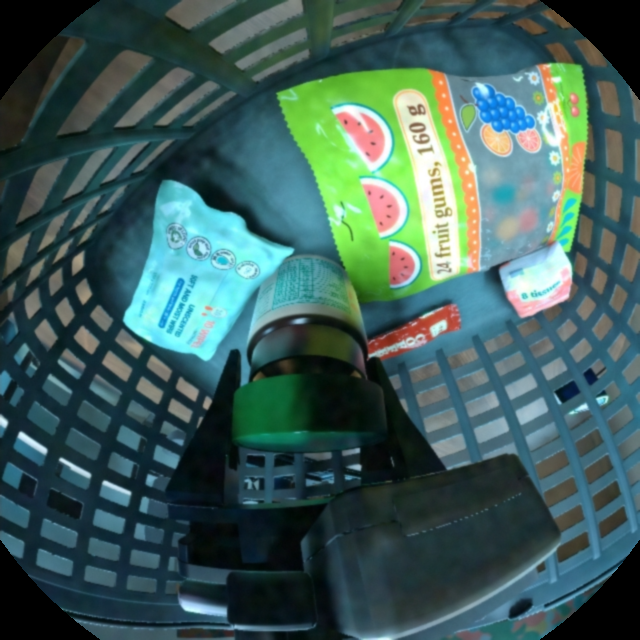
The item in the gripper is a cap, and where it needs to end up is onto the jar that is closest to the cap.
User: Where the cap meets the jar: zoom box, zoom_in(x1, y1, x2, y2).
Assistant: zoom_in(180, 250, 420, 490)
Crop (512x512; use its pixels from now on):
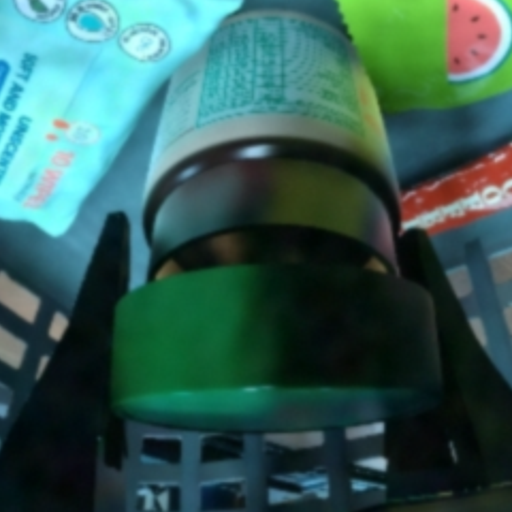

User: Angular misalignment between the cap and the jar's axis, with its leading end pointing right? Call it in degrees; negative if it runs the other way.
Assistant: -1

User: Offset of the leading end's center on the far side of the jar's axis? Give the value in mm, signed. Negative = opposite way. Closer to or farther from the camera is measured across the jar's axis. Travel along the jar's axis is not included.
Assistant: -6.3

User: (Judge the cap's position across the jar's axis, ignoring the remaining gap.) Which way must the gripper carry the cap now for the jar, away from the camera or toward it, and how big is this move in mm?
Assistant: Away from the camera, 6.3 mm.

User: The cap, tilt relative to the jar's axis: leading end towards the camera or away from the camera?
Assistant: towards

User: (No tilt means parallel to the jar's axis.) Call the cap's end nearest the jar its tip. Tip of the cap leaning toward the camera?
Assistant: Yes

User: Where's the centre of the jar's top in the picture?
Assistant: (273, 305)

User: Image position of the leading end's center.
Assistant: (274, 323)

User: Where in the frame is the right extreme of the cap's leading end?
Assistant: (428, 314)

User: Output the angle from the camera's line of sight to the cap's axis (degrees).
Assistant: 73°

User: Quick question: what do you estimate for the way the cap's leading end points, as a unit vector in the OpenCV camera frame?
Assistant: [-0.05, -0.83, 0.56]

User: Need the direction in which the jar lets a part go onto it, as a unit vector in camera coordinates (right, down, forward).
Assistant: [-0.04, -0.68, 0.74]

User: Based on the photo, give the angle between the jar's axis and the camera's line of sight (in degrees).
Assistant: 58°

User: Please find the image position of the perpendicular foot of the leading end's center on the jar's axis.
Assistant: (273, 337)

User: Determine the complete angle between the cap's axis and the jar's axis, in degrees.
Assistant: 13°
